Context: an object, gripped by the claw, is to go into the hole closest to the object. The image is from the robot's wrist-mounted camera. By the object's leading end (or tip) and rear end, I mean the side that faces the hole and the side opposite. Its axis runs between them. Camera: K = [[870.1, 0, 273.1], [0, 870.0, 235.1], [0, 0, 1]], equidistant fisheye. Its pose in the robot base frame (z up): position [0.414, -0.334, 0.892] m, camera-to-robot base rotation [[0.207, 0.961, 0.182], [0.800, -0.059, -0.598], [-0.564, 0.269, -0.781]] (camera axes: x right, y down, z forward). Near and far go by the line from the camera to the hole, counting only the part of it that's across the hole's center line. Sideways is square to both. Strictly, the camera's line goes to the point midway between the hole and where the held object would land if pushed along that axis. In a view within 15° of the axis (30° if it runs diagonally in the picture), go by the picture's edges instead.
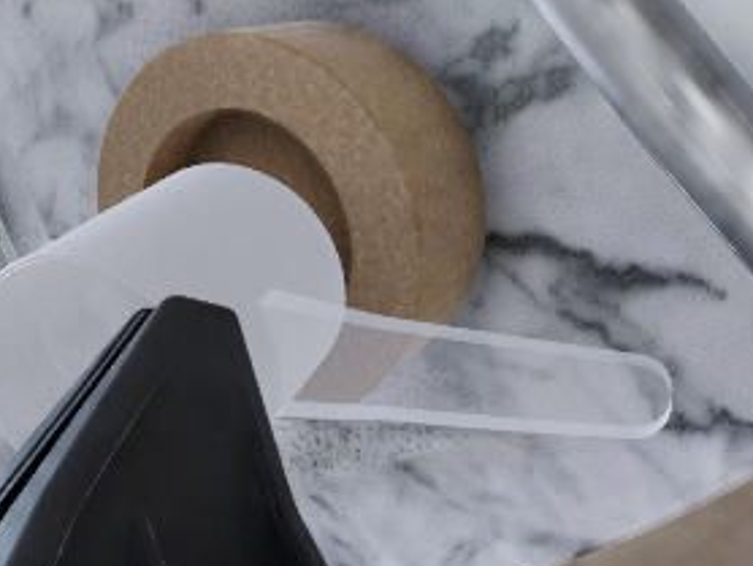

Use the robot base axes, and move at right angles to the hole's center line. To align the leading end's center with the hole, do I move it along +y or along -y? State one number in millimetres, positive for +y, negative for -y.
-3.0
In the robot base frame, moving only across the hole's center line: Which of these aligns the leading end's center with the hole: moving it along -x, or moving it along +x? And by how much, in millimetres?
-x, 5.9 mm
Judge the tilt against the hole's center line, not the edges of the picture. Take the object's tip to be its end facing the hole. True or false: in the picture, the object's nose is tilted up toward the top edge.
True
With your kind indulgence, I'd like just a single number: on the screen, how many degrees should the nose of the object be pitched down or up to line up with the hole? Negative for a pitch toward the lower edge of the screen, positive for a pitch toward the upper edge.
-7°
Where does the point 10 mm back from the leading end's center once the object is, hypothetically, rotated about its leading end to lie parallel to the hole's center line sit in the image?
[206, 290]
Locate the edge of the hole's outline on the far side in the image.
[157, 276]
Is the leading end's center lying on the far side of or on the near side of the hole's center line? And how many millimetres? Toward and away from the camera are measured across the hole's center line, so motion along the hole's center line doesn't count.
near side, 1.1 mm
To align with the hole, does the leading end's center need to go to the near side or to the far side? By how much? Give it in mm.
far side, 1.1 mm
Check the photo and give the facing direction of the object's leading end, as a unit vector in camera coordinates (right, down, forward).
[0.43, -0.35, 0.83]
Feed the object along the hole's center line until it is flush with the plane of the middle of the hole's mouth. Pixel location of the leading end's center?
[256, 264]
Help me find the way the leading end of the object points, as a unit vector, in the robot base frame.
[-0.09, -0.14, -0.99]
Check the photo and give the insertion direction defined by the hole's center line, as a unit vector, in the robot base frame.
[0.00, 0.00, -1.00]
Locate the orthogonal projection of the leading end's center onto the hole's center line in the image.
[220, 243]
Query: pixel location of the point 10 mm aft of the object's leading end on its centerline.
[213, 294]
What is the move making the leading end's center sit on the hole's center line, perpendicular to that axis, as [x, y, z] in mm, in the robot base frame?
[-5.9, -3.0, 0.0]
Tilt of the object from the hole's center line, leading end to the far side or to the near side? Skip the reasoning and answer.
far side
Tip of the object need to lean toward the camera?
Yes
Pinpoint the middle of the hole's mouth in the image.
[237, 236]
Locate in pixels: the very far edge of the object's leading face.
[161, 311]
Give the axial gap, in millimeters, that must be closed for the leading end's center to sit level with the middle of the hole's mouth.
5.4 mm
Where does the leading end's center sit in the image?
[239, 273]
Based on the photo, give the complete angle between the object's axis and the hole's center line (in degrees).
9°
